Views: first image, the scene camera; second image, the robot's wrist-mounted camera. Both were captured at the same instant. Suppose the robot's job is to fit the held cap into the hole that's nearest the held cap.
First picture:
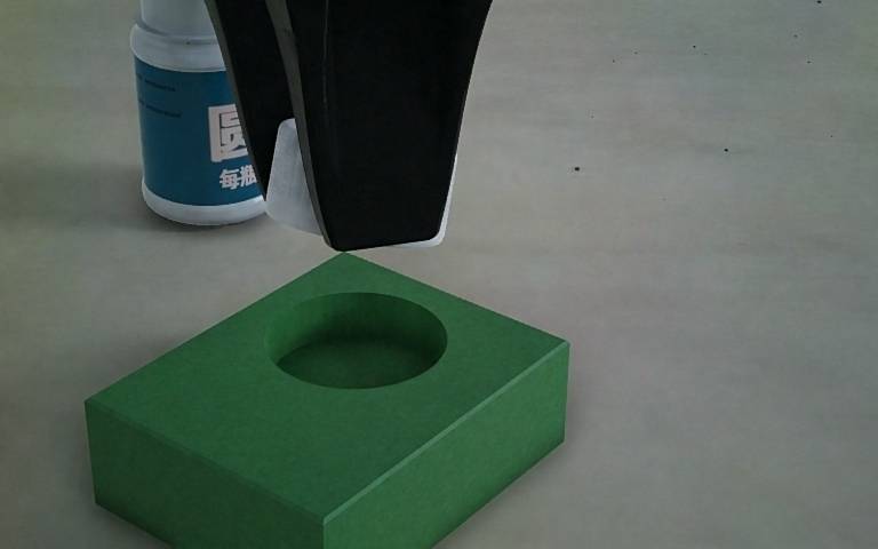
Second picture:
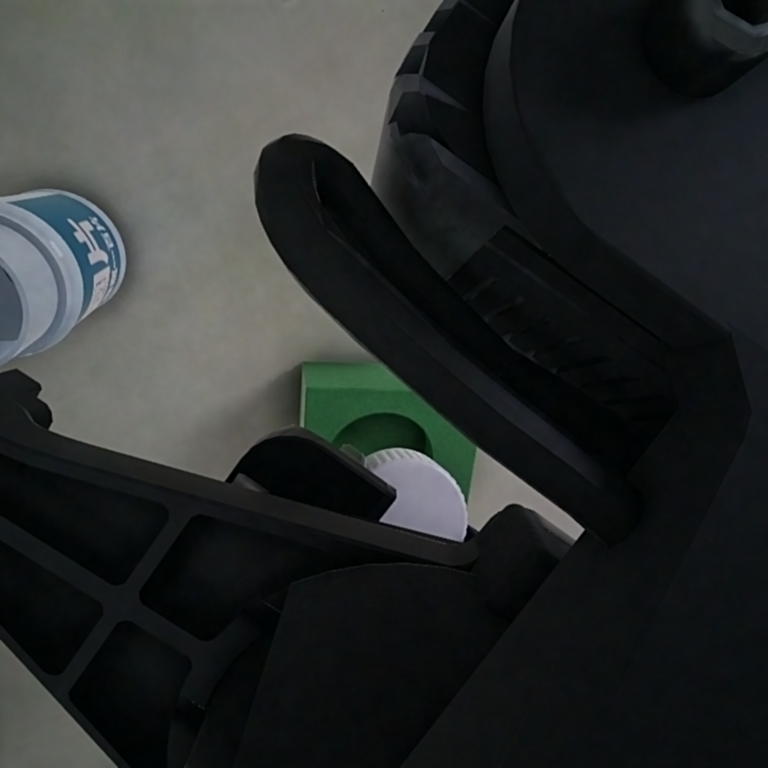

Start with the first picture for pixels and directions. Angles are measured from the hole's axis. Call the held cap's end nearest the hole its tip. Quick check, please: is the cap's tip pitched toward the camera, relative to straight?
Yes
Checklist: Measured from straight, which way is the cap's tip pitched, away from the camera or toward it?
The tip is pitched 17° toward the camera.
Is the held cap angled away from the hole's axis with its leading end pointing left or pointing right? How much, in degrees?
left, 10°
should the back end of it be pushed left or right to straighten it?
left
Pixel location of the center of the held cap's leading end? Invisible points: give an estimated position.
x=354, y=225
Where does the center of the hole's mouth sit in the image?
x=356, y=338
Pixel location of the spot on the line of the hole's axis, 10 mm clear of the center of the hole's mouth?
x=355, y=296
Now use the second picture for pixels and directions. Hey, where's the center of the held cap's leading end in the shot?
x=395, y=506
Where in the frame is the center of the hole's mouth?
x=380, y=462
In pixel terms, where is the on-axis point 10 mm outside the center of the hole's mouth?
x=385, y=477
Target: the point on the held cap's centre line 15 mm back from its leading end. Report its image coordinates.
x=403, y=519
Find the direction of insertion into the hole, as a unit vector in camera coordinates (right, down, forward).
[-0.17, -0.37, 0.92]
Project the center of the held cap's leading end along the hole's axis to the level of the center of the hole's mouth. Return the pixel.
x=380, y=463
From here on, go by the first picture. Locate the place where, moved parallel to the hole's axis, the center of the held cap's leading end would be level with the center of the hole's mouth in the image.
x=355, y=339
